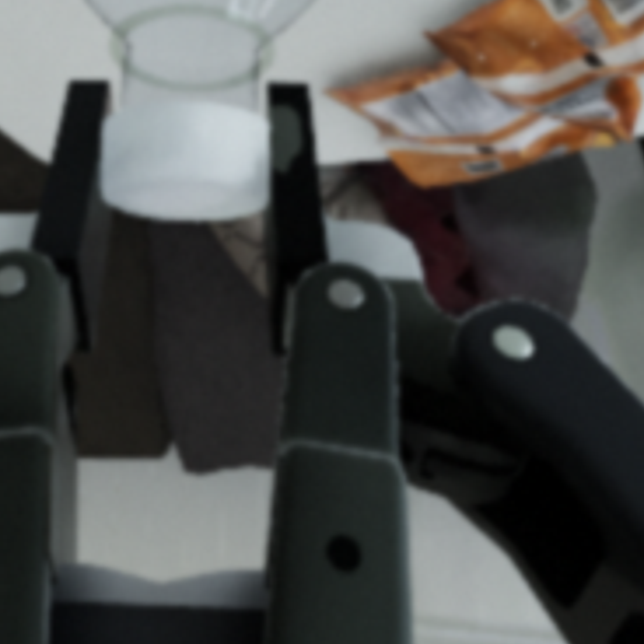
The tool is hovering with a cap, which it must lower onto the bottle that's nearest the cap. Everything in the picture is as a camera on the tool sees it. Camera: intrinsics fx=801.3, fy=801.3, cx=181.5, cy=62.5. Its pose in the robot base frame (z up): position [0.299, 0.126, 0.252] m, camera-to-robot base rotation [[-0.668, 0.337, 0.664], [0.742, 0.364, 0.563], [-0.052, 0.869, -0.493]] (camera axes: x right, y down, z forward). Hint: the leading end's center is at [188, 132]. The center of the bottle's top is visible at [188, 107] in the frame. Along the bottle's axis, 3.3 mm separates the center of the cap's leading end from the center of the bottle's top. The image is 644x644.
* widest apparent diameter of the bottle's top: 139 px
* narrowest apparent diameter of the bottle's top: 62 px

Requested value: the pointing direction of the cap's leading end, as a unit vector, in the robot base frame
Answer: [-0.06, -0.07, -1.00]

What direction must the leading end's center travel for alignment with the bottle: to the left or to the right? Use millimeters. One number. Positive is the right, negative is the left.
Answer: -0.1
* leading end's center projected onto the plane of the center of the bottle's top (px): [189, 113]
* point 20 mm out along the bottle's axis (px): [182, 227]
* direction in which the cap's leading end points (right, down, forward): [0.04, -0.91, 0.41]
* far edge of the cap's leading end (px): [186, 158]
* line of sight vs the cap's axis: 71 degrees

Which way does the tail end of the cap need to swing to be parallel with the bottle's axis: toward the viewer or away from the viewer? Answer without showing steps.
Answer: toward

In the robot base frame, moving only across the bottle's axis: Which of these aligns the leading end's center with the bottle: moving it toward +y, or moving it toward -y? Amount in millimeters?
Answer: -y, 1.6 mm

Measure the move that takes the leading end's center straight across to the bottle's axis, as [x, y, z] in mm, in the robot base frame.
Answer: [-1.7, -1.6, 0.0]
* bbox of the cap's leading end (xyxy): [101, 99, 275, 158]
